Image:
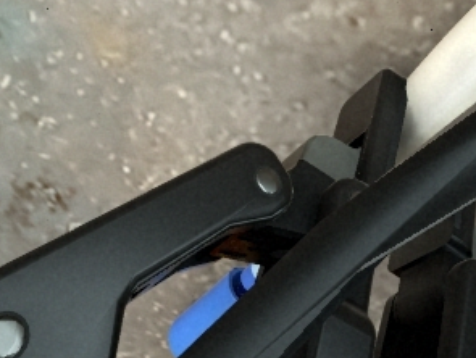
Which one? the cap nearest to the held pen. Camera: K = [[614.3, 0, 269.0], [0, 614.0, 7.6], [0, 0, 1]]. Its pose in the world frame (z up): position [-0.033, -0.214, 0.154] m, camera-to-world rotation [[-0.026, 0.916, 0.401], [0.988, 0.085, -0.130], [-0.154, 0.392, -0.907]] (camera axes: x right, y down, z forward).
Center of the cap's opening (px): (246, 287)
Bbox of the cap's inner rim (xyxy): [231, 271, 261, 304]
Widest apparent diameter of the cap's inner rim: 37 px
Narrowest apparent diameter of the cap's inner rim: 25 px
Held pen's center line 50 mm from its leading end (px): (333, 202)
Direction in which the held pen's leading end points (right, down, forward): [-0.54, 0.71, 0.45]
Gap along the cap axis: 3.5 mm
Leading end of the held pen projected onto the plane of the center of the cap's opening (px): (233, 298)
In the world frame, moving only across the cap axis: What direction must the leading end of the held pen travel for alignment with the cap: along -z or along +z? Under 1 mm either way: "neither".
-z
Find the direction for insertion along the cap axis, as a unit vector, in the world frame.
[0.83, -0.55, 0.00]
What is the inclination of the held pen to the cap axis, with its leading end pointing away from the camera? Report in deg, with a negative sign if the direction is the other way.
3
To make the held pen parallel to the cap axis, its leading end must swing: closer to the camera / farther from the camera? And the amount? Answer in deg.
Closer, 3 degrees
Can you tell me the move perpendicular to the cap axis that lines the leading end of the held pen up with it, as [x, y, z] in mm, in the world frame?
[2.0, 3.1, -6.6]
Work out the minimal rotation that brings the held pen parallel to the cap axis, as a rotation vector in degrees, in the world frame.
[-2, -2, -1]
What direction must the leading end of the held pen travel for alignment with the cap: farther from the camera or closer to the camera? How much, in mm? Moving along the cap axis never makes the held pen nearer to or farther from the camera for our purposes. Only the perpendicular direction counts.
Farther, 7.6 mm
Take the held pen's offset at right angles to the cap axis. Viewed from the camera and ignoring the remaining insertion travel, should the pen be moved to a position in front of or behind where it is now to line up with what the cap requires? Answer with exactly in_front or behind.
behind
